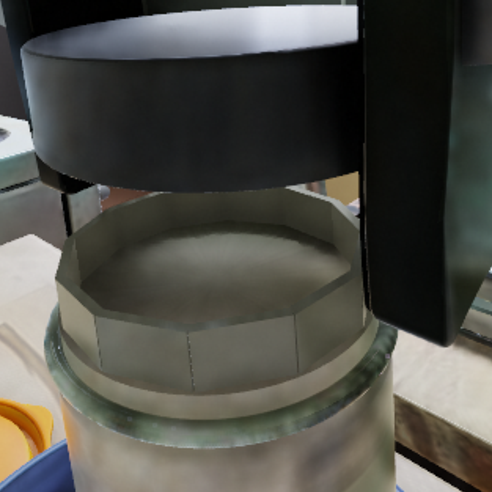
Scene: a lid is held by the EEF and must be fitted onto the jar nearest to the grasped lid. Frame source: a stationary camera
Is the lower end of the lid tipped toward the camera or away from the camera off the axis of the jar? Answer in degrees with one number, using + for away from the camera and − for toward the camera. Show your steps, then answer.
If it were straight, the lid would be seen about 77° from end-on
It's seen about 74° from end-on
Its rear end leans 77 - 74 = 3° toward the camera, so its lower end points away from the camera
So: +3
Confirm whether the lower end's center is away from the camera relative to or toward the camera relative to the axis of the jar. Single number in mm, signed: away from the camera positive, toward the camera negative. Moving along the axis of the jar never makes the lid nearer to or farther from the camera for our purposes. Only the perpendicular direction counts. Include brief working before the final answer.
Lower end at [226, 116], jar at [211, 234]
Gap along the axis ≈ 17.4 mm
Pushed straight on, it lands at [236, 235]
Its miss has a component of 3.1 px toward the camera
Scale that way ≈ 3.15 px/mm
Offset = 3.1 / 3.15 = 1.0 mm
So: -1.0
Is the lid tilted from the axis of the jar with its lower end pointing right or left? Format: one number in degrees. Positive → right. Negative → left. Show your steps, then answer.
Lower end at [226, 116]
10 mm back along its center line: [221, 42]
If it were straight, that would be at [219, 42]
The difference has a component of 2.0 px right
At about 7.65 px/mm, that's 2.0 / 7.65 = 0.3 mm
Its rear end leans asin(0.3 / 10) = 2° that way, so its lower end points left
So: -2
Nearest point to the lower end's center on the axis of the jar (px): [199, 117]
